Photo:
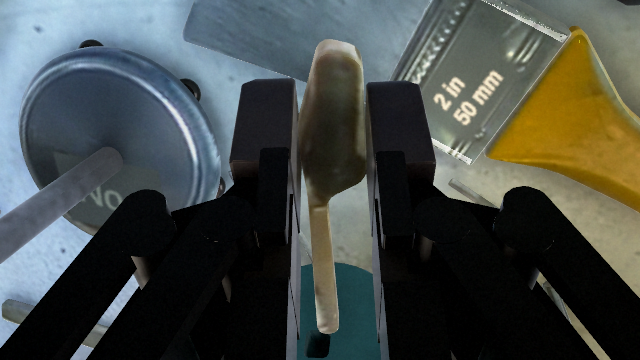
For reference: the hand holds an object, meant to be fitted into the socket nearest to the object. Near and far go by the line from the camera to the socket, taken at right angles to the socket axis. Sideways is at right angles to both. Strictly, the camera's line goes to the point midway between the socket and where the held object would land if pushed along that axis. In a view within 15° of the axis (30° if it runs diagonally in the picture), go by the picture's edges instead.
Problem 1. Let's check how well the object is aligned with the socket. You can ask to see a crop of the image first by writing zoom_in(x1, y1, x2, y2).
zoom_in(230, 140, 450, 360)
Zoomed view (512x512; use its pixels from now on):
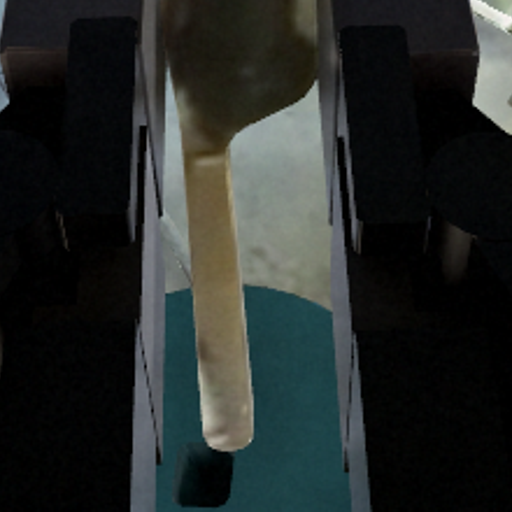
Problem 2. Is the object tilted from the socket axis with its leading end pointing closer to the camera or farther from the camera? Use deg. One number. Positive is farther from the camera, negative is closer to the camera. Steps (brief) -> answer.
Leading end at (229, 431)
30 mm back along its center line: (211, 196)
If it were straight, that would be at (145, 272)
The difference has a component of 41.3 px farther from the camera
At about 10.35 px/mm, that's 41.3 / 10.35 = 4.0 mm
Its rear end leans asin(4.0 / 30) = 8° that way, so its leading end points closer to the camera
Answer: -8
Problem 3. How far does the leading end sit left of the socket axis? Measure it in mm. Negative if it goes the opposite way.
-4.6
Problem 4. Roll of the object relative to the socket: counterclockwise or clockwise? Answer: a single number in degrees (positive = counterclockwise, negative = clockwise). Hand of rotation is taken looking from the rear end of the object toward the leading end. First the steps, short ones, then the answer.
Across its leading end, its midline runs from (205, 432) to (252, 430)
Matched to the socket, that would run from (205, 429) to (252, 433)
So it's rolled about 9° counterclockwise
Answer: 9
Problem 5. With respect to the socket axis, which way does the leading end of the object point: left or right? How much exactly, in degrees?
Left, 15°
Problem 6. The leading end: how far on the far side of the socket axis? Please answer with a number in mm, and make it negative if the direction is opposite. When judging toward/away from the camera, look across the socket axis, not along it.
-12.4
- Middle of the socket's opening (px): (203, 474)
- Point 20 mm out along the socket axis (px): (159, 400)
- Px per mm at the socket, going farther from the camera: 7.9
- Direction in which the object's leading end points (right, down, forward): [0.06, 0.79, 0.62]
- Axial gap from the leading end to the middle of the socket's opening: 30.2 mm
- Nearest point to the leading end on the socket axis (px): (132, 356)
